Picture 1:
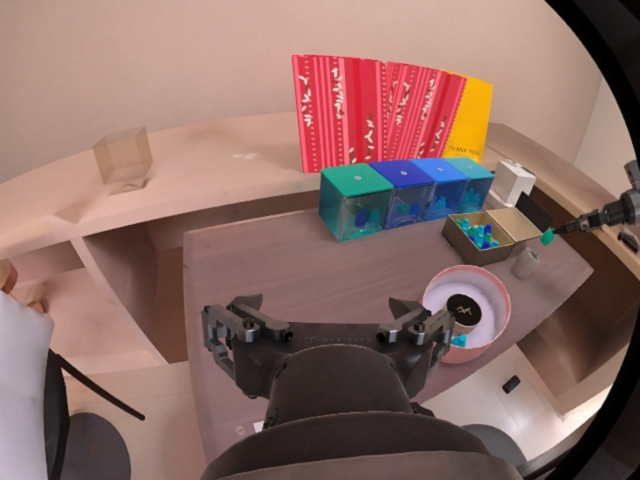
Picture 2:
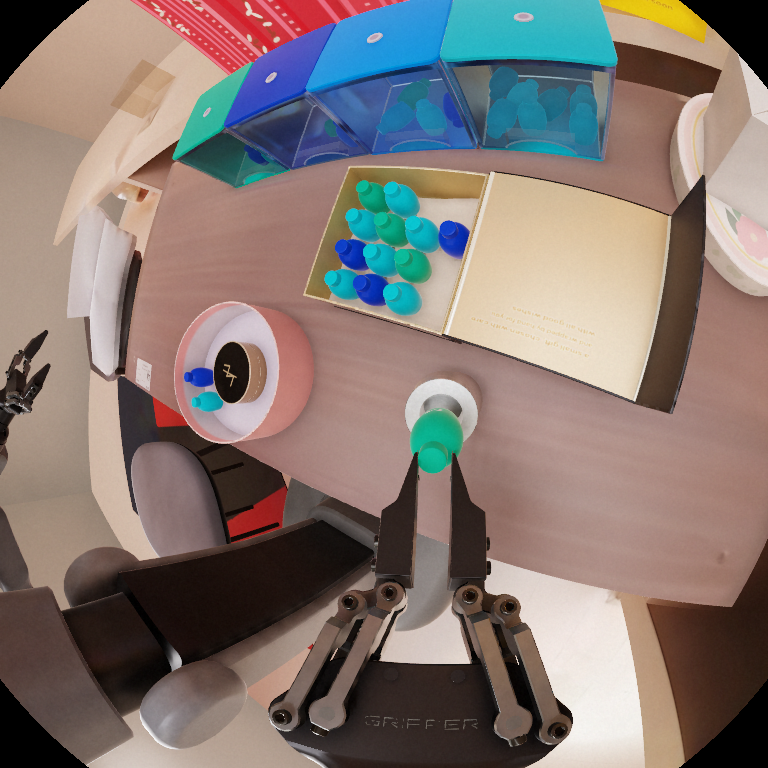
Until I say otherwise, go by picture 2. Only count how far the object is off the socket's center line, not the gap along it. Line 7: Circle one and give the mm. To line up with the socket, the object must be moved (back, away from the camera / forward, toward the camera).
Back, away from the camera, 4.8 mm
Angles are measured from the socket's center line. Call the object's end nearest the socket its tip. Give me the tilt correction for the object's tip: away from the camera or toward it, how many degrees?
Away from the camera, 2°
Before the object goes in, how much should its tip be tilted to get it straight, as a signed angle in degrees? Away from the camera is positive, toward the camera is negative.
+2°
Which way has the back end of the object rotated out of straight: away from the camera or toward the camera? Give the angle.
Away from the camera, 2°
